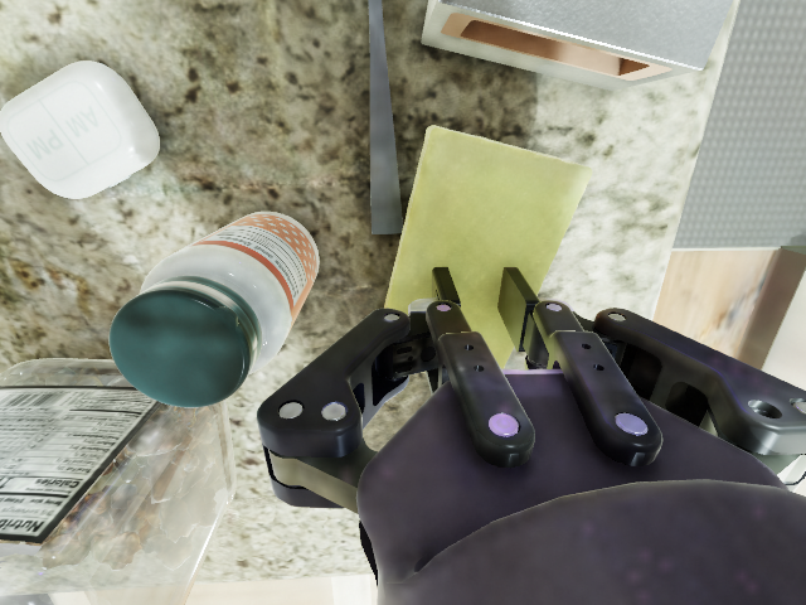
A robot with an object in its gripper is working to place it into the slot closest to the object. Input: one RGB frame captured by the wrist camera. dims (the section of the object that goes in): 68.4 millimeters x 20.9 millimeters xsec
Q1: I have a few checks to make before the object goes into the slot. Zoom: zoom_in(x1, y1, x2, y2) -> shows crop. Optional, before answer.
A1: zoom_in(340, 0, 770, 430)
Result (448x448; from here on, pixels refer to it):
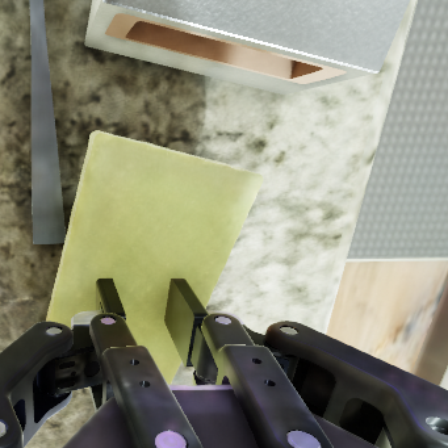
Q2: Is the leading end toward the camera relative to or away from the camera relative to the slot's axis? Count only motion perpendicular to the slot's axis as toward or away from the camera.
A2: toward
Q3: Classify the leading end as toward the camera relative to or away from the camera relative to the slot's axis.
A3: toward
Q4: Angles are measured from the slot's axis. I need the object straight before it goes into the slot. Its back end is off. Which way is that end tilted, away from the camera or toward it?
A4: Away from the camera.
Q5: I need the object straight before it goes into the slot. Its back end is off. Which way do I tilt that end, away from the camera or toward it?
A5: Toward the camera.
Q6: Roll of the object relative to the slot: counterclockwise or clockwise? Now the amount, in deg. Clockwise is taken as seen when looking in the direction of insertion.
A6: 1.4 degrees counterclockwise
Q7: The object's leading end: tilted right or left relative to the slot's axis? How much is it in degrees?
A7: 3.7 degrees right
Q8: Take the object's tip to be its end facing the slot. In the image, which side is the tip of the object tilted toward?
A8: Right
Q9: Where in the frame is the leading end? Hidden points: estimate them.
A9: (177, 151)
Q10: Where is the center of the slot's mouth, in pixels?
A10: (221, 52)
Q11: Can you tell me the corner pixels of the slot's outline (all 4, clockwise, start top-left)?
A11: (137, 19), (327, 68), (290, 79), (124, 37)
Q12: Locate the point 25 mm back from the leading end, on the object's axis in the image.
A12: (156, 213)
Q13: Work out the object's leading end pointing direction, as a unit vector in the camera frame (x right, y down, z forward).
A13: [0.23, -0.86, -0.46]
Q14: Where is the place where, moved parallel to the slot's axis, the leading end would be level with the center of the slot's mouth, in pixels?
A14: (206, 46)
